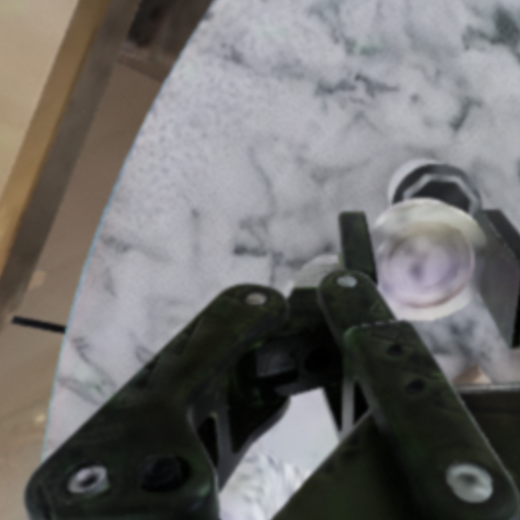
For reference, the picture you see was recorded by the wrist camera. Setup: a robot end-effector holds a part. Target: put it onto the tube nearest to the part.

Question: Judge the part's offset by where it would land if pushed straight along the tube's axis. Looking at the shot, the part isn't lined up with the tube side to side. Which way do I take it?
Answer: Right
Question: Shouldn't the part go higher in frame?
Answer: Yes
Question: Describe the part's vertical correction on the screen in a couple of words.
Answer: Move it up
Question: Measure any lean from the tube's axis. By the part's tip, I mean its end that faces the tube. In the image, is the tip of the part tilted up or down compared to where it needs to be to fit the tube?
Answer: up
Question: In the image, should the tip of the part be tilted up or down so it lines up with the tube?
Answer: down
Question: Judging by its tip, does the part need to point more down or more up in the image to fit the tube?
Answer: down
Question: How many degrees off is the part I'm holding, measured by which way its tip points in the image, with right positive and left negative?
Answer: -5°
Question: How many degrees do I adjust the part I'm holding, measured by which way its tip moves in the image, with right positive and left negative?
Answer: 5°
